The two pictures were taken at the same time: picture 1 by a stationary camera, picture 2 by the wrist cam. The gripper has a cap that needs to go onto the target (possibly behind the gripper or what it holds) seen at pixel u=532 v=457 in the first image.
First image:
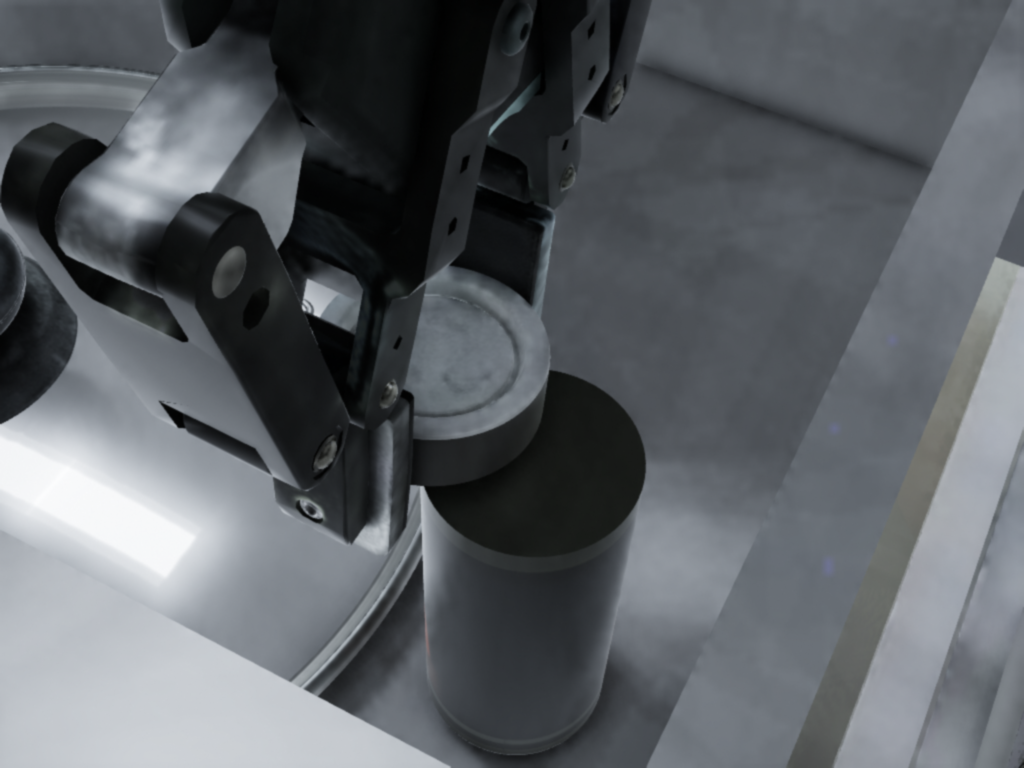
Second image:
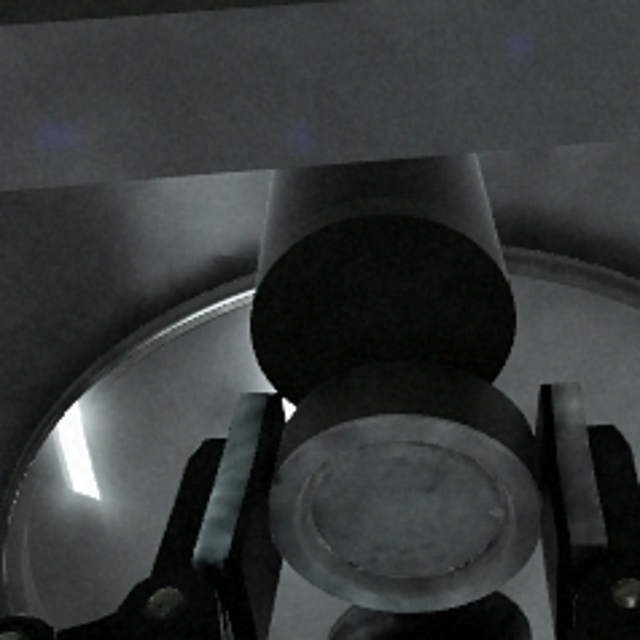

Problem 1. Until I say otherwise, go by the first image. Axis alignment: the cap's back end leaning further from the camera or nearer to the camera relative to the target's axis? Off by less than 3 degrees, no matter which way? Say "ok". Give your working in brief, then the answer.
If it were straight, the cap would be seen about 36° from end-on
It's seen about 41° from end-on
Its back end leans 41 - 36 = 5° further from the camera, so its leading end points nearer to the camera
Answer: Further
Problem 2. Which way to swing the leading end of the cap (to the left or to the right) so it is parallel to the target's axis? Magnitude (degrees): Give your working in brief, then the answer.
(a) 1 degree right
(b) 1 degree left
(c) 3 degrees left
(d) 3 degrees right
Leading end at (429, 395)
10 mm back along its center line: (431, 356)
If it were straight, that would be at (428, 360)
The difference has a component of 2.7 px to the right
At about 5.85 px/mm, that's 2.7 / 5.85 = 0.5 mm
Its back end leans asin(0.5 / 10) = 3° that way, so its leading end points to the left
Answer: d
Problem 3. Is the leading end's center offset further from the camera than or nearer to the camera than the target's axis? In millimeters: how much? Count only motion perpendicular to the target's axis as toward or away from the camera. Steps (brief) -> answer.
The first image: leading end at (429, 395), target at (532, 457)
The second image: leading end at (409, 463), target at (384, 331)
Let g be the gap along the axis, d the offset away from the first image's camera, and s the offset to the right in the first image
s ≈ -18.7 mm
In the first image it looks 9.5 mm out along the axis: 0.56 g + 0.83 d + 0.06 s = 9.5
In the second image it looks 2.2 mm across the axis (right is positive): -0.88 d - 0.47 s = 2.2
Solving: g = 7.9 mm, d = 7.5 mm
Answer: 7.5 mm further
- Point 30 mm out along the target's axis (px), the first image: (541, 354)
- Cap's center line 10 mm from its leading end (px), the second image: (406, 509)
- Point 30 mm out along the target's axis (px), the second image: (395, 467)
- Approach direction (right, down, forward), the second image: [-0.09, -0.56, 0.82]
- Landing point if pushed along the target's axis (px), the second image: (406, 430)
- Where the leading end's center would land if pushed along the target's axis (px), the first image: (430, 420)
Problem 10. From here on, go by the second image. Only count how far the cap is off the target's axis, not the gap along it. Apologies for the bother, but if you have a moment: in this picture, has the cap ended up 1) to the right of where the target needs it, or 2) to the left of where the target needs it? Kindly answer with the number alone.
1
